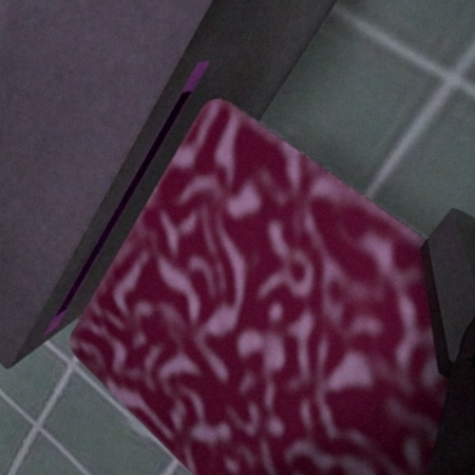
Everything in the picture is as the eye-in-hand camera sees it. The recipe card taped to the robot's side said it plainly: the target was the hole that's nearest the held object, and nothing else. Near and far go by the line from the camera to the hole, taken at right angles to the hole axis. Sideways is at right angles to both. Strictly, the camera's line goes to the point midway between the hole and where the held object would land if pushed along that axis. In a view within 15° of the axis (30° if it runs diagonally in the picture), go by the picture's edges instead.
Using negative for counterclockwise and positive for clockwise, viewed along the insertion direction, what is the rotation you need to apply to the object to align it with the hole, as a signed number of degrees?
-8°
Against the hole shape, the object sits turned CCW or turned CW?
CW
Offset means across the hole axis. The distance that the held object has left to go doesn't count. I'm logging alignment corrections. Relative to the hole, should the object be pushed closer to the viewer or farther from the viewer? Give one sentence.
It should be pushed farther from the viewer.
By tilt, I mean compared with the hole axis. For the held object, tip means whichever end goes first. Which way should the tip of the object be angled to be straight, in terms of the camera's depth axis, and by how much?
Toward the camera, 6°
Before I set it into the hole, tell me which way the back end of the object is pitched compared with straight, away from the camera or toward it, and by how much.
Toward the camera by 6°
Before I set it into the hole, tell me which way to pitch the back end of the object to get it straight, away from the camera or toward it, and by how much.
Away from the camera by 6°
